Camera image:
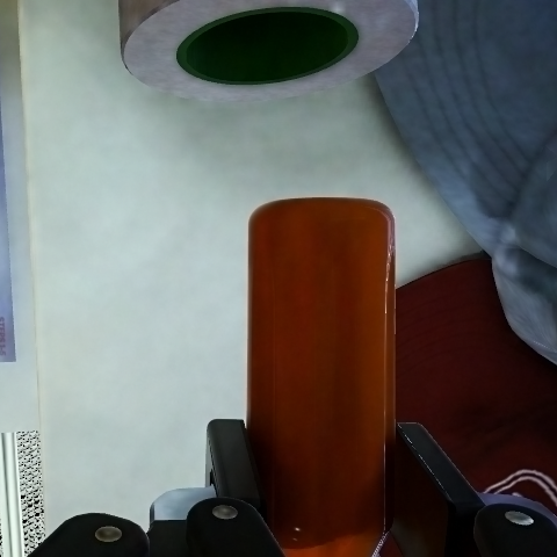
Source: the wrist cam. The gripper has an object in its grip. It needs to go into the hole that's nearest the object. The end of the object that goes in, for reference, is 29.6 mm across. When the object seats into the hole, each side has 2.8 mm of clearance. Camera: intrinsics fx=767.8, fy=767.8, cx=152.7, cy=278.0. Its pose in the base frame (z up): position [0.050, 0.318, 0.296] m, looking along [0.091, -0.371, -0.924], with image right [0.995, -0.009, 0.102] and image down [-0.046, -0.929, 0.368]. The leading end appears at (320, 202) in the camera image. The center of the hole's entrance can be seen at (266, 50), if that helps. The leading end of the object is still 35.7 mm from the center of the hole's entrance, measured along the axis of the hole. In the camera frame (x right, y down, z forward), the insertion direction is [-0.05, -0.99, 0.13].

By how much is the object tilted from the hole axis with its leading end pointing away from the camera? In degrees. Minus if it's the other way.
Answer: -7

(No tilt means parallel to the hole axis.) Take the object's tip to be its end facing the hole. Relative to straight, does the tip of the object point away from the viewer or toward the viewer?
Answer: toward

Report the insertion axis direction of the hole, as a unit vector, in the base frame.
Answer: [0.01, 0.87, -0.49]

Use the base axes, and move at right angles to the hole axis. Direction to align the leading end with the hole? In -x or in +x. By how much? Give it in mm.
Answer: -x, 7.4 mm

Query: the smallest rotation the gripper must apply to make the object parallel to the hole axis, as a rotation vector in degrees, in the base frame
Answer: [-8, 1, 2]
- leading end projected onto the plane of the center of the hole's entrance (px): (307, 37)
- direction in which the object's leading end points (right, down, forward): [0.01, -1.00, 0.00]
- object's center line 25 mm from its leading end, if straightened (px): (330, 324)

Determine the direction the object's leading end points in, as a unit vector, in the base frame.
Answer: [0.05, 0.93, -0.37]

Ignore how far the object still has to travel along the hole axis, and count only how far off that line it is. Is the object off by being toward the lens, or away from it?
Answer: Toward the lens, 3.7 mm.

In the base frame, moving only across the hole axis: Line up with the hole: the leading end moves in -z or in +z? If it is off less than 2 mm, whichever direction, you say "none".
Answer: -z

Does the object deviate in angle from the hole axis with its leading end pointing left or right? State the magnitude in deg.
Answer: right, 5°

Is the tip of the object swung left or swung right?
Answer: It's swung right.
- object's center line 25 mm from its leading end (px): (319, 324)

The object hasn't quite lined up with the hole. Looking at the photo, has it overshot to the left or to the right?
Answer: It has overshot to the right.
